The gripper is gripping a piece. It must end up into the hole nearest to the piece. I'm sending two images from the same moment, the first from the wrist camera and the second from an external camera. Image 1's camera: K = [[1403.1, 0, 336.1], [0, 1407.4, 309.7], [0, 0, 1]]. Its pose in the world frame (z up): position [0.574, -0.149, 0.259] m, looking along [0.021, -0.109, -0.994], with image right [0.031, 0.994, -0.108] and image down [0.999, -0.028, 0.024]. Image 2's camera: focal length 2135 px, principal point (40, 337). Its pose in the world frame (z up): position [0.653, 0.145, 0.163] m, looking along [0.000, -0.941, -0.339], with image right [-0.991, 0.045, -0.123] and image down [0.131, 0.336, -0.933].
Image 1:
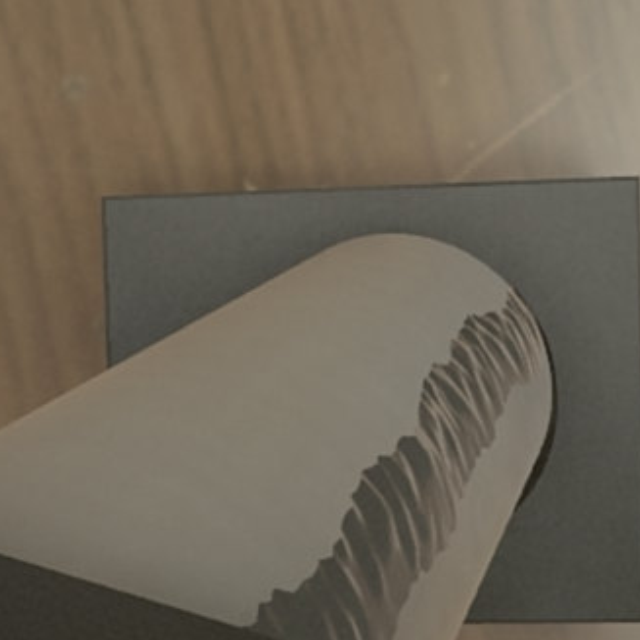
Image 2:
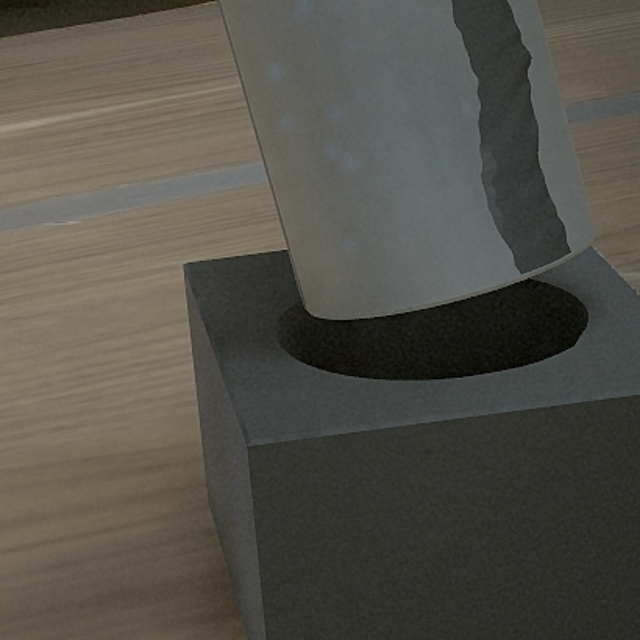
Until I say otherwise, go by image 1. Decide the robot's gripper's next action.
Tilt the piece's back end 9.3° right and 9.6° toward the top of the picture, pivoting on its leading end. Move the piece 3.1 mm toward the bottom of the picture. Then push it straight in.
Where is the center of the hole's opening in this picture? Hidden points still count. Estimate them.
(399, 404)
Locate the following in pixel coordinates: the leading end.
(395, 387)
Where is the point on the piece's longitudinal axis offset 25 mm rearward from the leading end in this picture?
(352, 434)
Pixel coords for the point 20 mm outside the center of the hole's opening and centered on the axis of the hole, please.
(390, 417)
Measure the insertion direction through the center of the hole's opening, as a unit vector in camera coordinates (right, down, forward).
[0.11, -0.02, 0.99]
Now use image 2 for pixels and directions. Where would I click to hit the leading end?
(447, 275)
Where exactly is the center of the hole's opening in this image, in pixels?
(429, 322)
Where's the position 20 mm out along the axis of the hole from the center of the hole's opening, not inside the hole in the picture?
(421, 198)
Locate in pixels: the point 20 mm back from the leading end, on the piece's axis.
(413, 150)
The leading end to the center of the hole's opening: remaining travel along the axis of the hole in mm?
7.3 mm
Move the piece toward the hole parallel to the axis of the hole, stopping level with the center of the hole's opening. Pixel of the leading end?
(450, 319)
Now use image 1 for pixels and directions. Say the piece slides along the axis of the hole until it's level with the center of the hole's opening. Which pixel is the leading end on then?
(399, 383)
